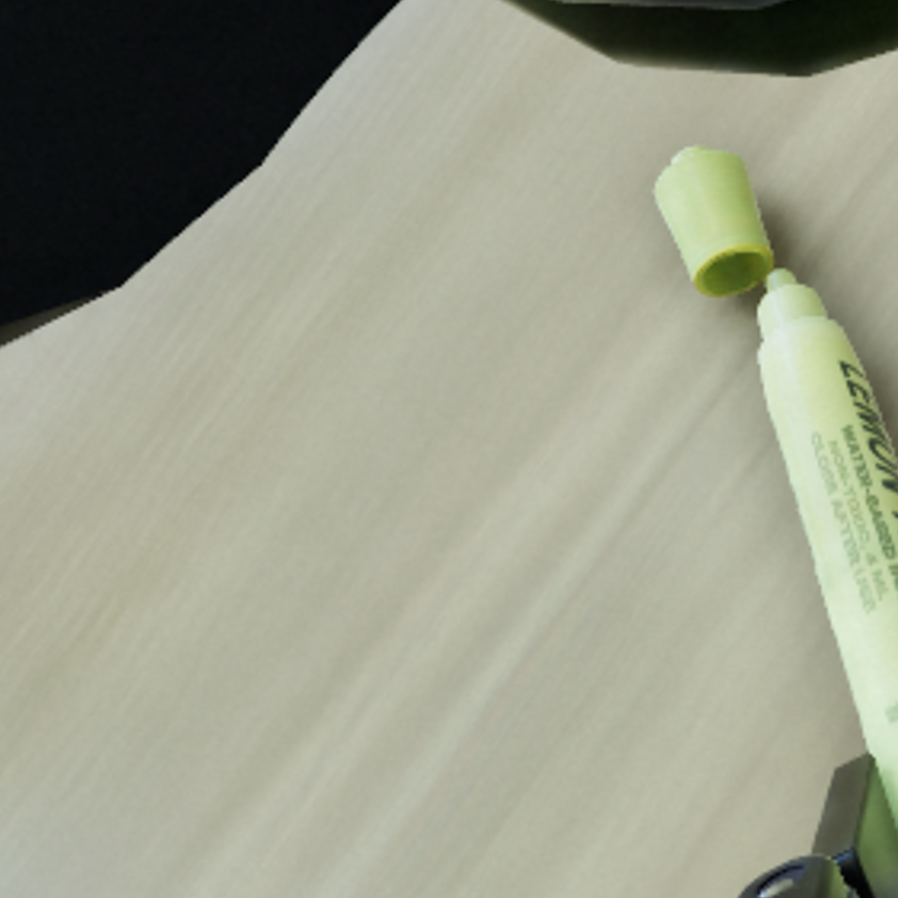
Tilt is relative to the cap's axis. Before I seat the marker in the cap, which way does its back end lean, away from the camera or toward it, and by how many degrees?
Toward the camera, by 11.0 degrees.
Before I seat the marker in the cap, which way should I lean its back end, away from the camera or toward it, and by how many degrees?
Away from the camera, by 11.0 degrees.
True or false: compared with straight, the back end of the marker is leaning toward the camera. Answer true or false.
true
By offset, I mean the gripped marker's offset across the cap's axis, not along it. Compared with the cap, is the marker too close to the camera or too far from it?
Too far
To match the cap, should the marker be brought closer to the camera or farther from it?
Closer
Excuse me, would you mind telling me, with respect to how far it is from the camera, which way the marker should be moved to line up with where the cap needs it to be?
Nearer the camera
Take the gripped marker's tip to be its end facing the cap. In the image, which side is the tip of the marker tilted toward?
Right
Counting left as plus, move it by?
7 mm
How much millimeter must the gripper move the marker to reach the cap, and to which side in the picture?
7 mm to the left
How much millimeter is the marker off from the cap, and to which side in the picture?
7 mm to the right
